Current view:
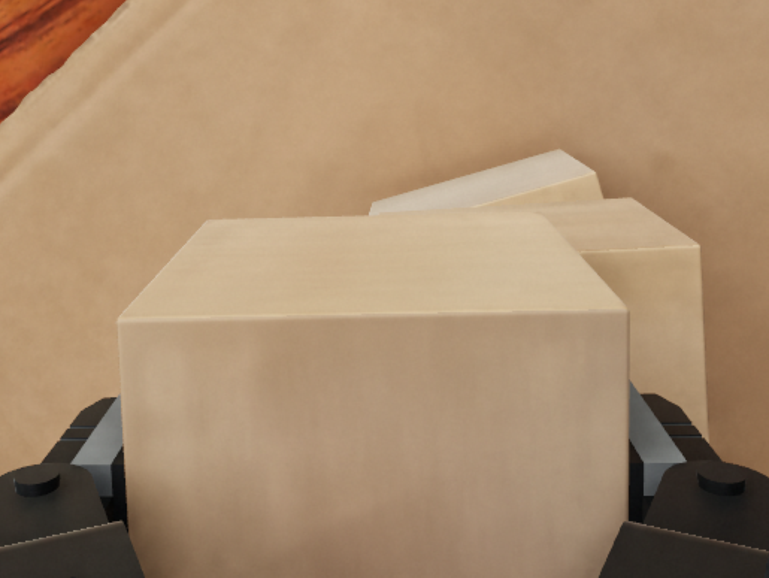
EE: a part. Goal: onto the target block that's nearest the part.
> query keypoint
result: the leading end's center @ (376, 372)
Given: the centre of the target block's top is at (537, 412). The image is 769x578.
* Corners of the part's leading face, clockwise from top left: (204, 219), (541, 210), (544, 523), (220, 525)
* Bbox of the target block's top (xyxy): [359, 242, 717, 571]
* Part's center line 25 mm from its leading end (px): (376, 428)
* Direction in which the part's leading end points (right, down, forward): [0.05, -0.12, 0.99]
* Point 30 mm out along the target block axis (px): (559, 484)
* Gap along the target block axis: 3.8 mm
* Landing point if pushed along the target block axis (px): (377, 365)
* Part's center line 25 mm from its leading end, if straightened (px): (367, 424)
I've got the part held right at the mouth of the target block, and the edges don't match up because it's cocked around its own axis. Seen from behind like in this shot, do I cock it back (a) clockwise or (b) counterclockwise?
b
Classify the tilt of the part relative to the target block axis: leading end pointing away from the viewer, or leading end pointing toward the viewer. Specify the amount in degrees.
Toward, 2°
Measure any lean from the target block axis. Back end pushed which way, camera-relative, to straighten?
Toward the camera.
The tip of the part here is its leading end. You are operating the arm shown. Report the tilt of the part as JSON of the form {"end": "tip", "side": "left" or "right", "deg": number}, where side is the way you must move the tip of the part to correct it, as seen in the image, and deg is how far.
{"end": "tip", "side": "right", "deg": 3}
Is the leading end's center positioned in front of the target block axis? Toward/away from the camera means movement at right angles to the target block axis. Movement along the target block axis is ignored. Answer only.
Yes
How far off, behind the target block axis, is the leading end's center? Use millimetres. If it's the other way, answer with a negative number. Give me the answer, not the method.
-10.3
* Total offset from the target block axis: 30.1 mm
